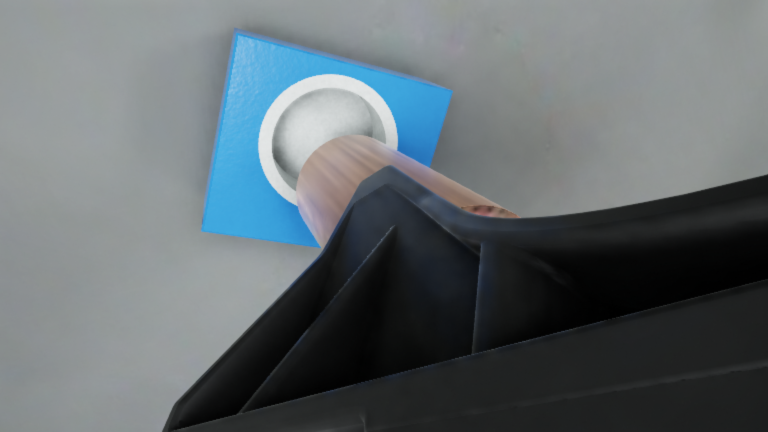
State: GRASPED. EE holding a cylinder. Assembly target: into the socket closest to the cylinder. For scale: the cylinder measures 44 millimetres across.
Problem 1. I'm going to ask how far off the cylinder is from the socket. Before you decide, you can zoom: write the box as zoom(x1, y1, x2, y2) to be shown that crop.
zoom(160, 10, 460, 310)
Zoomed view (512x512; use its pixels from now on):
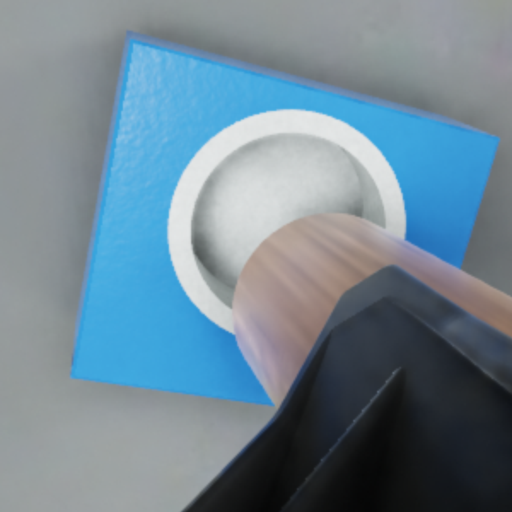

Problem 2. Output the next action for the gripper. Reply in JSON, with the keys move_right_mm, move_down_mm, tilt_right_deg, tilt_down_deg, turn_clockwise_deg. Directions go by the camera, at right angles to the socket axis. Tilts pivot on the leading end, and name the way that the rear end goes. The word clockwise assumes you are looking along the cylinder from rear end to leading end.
{"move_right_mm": -6.4, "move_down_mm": -16.1, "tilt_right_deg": -4, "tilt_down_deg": 3, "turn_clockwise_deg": 0}

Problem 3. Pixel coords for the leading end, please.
[327, 308]

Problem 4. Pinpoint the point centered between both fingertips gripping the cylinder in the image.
[470, 357]

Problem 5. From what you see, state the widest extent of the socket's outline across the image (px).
197 px

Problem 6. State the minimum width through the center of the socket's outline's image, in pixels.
190 px

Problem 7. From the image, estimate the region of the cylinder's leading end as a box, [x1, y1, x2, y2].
[231, 212, 416, 398]

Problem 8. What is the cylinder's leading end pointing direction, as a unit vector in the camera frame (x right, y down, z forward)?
[-0.33, -0.30, 0.89]

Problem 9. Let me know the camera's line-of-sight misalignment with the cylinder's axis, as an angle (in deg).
22°

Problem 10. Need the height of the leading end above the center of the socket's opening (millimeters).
8 mm

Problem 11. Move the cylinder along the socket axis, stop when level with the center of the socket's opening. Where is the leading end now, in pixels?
[320, 297]
